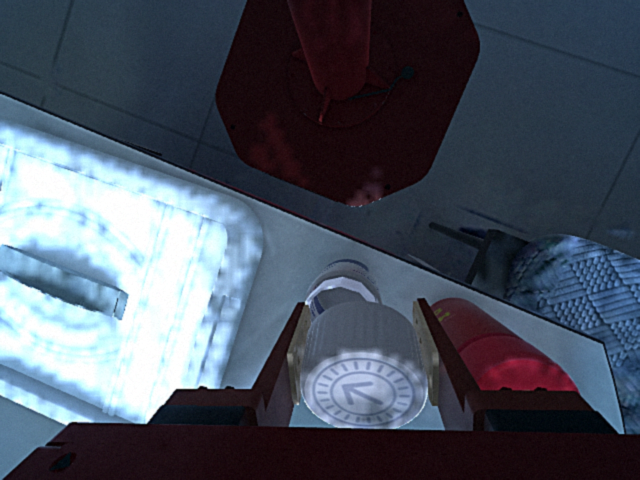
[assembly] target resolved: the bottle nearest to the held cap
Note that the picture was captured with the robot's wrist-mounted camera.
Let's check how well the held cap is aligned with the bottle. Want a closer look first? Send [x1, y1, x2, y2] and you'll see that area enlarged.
[200, 240, 440, 480]
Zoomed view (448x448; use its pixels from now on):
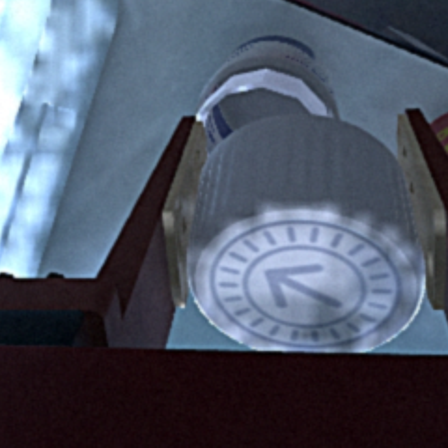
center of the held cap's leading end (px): (301, 195)
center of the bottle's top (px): (259, 157)
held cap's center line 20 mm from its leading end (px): (303, 272)
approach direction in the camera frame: [0.13, -0.06, 0.99]
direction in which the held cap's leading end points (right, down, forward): [0.10, -0.45, 0.89]
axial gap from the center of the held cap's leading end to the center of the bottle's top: 24 mm
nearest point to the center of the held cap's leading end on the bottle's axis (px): (252, 190)
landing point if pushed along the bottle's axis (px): (301, 161)
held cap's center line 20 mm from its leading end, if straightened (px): (301, 235)

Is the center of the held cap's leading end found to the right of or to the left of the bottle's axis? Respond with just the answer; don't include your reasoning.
right

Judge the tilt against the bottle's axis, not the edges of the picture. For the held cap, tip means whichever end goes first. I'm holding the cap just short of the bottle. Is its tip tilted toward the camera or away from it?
Toward the camera.

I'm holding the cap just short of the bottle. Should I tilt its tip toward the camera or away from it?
Away from the camera.
